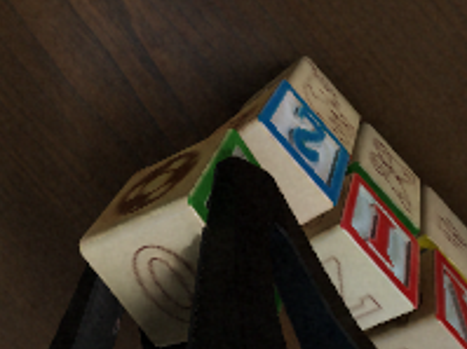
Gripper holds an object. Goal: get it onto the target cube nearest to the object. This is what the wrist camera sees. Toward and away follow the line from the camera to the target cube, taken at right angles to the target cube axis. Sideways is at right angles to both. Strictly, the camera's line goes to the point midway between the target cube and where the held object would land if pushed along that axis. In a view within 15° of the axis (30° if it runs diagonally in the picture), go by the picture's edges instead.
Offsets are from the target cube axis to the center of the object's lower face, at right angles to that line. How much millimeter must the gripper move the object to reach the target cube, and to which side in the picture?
6.8 mm to the right

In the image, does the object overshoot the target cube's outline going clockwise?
Yes.

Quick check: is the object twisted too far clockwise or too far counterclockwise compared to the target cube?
clockwise

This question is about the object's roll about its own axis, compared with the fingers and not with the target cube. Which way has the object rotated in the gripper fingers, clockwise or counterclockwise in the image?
Clockwise

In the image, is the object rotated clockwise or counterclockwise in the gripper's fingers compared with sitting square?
clockwise

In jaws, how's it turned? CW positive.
+2.3°

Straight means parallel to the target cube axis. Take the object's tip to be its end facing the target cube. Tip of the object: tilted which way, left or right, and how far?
3.0° to the left

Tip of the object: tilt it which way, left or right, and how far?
3.0° to the right

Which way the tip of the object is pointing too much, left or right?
It points too much to the left.
